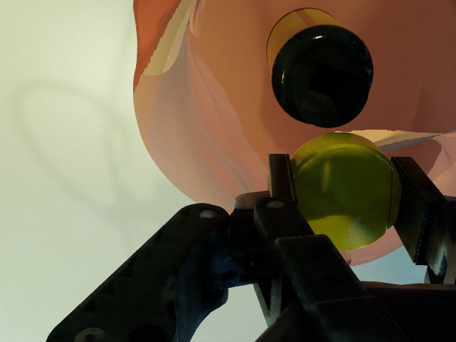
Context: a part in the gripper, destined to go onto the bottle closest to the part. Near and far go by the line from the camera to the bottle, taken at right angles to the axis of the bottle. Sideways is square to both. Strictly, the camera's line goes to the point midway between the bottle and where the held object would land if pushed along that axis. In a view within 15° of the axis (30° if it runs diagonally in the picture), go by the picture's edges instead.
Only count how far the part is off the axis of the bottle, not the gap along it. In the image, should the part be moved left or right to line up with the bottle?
Right
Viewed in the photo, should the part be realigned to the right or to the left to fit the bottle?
Right
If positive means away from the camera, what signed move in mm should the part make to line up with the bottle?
-18 mm
